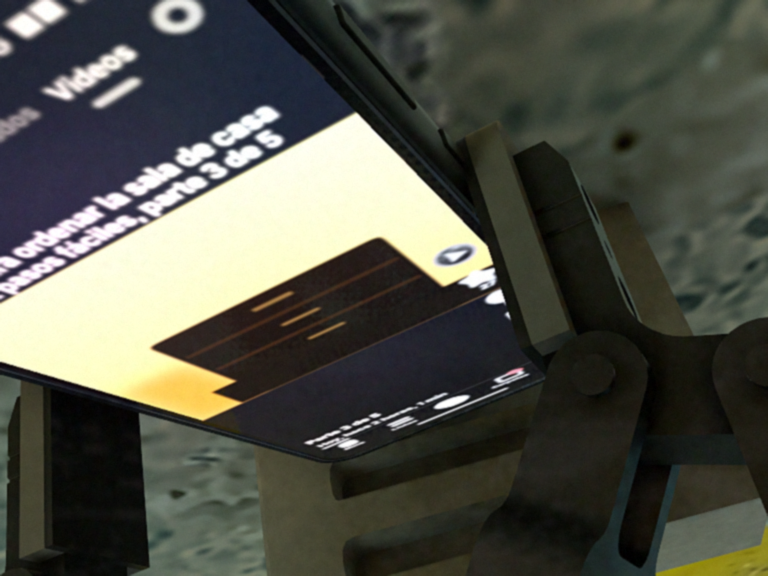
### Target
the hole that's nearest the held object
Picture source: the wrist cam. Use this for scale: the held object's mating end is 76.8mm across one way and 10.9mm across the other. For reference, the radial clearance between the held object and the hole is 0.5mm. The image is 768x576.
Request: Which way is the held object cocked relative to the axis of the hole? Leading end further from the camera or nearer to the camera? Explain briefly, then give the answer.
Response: Leading end at [460, 395]
50 mm back along its center line: [371, 345]
If it were straight, that would be at [419, 275]
The difference has a component of 41.7 px nearer to the camera
At about 3.98 px/mm, that's 41.7 / 3.98 = 10.5 mm
Its tail end leans asin(10.5 / 50) = 12° that way, so its leading end points further from the camera
Answer: Further

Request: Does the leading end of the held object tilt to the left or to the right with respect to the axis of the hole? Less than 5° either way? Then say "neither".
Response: Right

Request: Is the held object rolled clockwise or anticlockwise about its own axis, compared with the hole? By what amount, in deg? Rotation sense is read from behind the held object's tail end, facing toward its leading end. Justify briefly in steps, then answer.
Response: Across its leading end, its midline runs from [344, 443] to [587, 343]
Matched to the hole, that would run from [344, 443] to [587, 343]
So it's rolled about 0°
Answer: 0°

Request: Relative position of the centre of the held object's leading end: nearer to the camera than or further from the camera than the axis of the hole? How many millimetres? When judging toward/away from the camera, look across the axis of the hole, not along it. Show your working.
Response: Leading end at [460, 395], hole at [475, 440]
Gap along the axis ≈ 15.2 mm
Pushed straight in, it lands at [470, 424]
Its miss has a component of 16.6 px further from the camera
Scale that way ≈ 3.48 px/mm
Offset = 16.6 / 3.48 = 4.8 mm
Answer: 4.8 mm further

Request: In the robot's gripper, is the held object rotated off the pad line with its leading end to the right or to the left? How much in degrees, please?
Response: 0°
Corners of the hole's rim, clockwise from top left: [327, 461], [615, 379], [631, 418], [333, 502]
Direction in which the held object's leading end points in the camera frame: [0.43, 0.30, 0.85]
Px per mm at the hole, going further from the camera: 3.5
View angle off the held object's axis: 24°
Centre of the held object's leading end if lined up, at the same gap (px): [465, 412]
